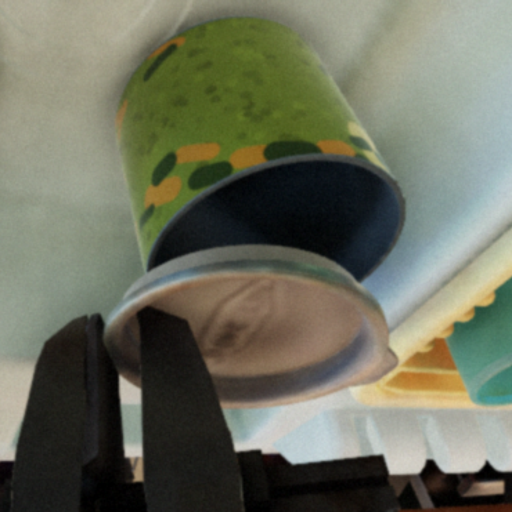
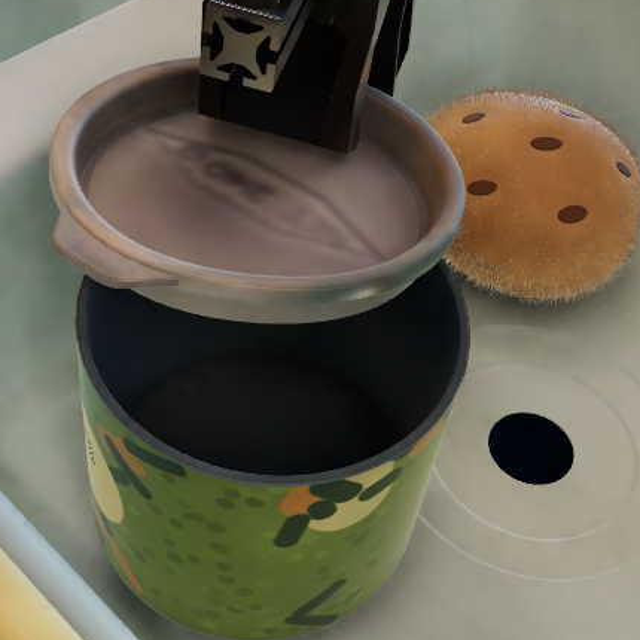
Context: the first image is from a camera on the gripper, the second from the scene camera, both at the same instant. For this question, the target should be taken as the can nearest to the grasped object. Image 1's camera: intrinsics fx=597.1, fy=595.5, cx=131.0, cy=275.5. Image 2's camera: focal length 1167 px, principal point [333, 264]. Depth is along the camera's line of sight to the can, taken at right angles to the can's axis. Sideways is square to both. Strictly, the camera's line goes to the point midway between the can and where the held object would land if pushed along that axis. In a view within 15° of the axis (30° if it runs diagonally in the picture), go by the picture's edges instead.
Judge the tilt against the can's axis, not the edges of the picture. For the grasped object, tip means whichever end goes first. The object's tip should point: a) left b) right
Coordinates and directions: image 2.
b
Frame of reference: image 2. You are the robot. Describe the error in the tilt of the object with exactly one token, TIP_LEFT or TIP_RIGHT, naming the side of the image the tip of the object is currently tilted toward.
TIP_LEFT
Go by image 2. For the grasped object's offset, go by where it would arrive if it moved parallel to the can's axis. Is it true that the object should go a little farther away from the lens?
No
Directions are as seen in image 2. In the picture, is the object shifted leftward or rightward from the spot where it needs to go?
It's shifted leftward.
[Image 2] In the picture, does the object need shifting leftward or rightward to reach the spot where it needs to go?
It needs shifting rightward.
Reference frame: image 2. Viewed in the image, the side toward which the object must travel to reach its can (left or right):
Right
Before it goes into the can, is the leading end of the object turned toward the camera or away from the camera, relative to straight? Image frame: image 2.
toward
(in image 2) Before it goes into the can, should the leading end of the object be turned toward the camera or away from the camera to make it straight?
away
